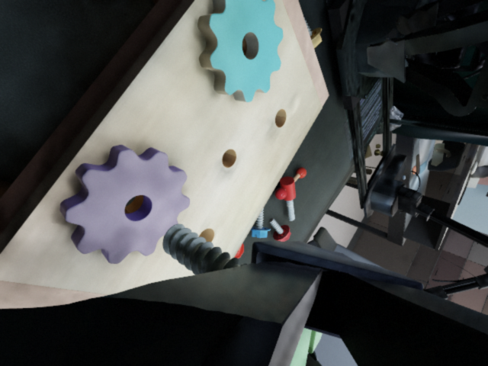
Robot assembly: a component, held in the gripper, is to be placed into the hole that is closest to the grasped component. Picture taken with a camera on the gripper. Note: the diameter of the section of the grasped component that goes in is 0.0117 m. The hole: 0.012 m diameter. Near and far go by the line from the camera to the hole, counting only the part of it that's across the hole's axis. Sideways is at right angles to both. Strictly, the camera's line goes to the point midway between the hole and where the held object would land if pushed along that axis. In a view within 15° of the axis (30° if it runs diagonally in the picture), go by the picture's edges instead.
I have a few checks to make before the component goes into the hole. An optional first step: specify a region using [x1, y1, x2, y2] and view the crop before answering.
[90, 160, 230, 300]
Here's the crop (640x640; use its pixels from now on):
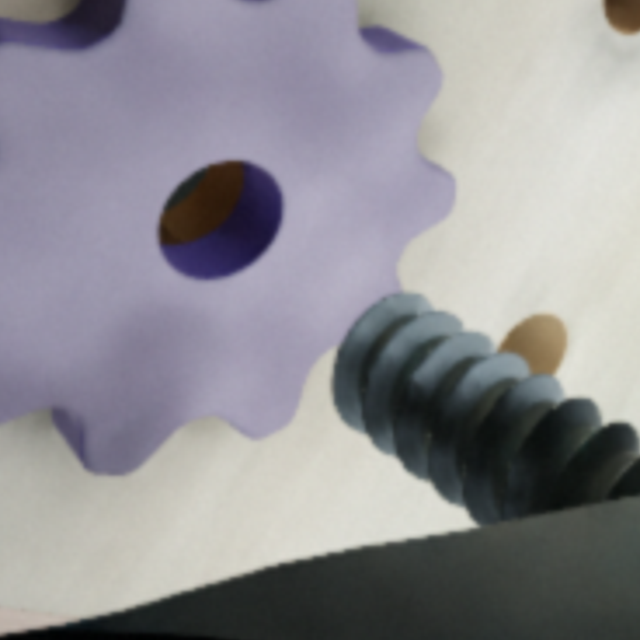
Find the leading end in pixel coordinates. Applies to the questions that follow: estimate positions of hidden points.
(379, 345)
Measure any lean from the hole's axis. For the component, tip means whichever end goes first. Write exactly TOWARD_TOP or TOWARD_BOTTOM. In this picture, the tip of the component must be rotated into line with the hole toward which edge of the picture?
TOWARD_TOP
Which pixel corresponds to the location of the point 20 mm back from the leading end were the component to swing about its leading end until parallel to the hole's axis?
(523, 466)
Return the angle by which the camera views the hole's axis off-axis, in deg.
34°
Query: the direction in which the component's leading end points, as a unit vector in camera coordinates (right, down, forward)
[-0.76, -0.29, 0.58]
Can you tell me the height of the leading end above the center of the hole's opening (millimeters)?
24 mm
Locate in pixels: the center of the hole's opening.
(223, 221)
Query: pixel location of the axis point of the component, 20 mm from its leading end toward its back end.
(542, 456)
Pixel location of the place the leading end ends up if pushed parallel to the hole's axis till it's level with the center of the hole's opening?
(247, 235)
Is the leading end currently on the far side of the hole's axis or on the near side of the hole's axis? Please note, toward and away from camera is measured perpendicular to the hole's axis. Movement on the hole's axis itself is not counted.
Far side
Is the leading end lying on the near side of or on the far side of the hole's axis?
Far side
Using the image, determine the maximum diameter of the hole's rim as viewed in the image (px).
134 px
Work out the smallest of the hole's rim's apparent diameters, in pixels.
107 px
